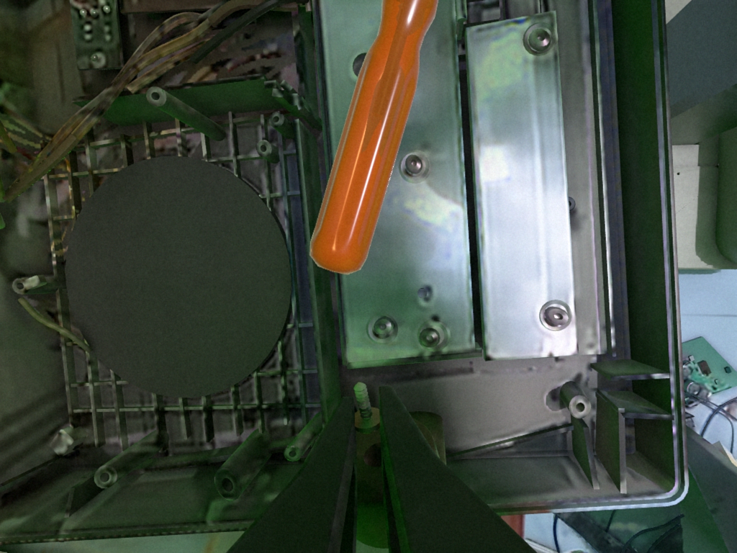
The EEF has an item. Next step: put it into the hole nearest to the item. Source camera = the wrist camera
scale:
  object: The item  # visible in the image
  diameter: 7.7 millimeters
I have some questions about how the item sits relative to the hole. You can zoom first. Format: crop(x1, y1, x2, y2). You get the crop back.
crop(290, 380, 450, 540)
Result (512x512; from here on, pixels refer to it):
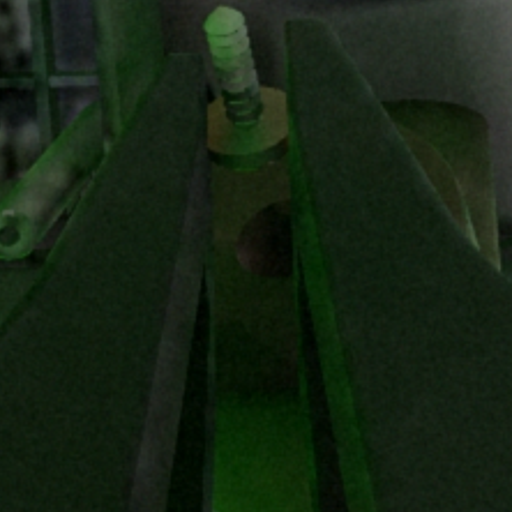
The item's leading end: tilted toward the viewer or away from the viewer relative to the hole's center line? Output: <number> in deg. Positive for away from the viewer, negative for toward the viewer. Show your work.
If it were straight, the item would be seen about 51° from end-on
It's seen about 51° from end-on
Its tail end leans 51 - 51 = 0°
=> 0
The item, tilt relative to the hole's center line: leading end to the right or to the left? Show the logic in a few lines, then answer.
Leading end at (253, 147)
10 mm back along its center line: (228, 39)
If it were straight, that would be at (216, 44)
The difference has a component of 12.5 px to the right
At about 13.56 px/mm, that's 12.5 / 13.56 = 0.9 mm
Its tail end leans asin(0.9 / 10) = 5° that way, so its leading end points to the left
=> left
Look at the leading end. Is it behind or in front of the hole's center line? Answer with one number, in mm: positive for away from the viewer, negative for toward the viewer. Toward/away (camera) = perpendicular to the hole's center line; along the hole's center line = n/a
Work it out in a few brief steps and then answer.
Leading end at (253, 147), hole at (285, 237)
Gap along the axis ≈ 13.1 mm
Pushed straight in, it lands at (298, 271)
Its miss has a component of 36.5 px toward the viewer
Scale that way ≈ 9.04 px/mm
Offset = 36.5 / 9.04 = 4.0 mm
=> -4.0
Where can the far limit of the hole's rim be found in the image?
(272, 203)
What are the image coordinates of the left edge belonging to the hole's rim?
(236, 256)
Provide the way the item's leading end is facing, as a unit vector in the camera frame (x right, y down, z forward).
[0.19, 0.91, 0.36]
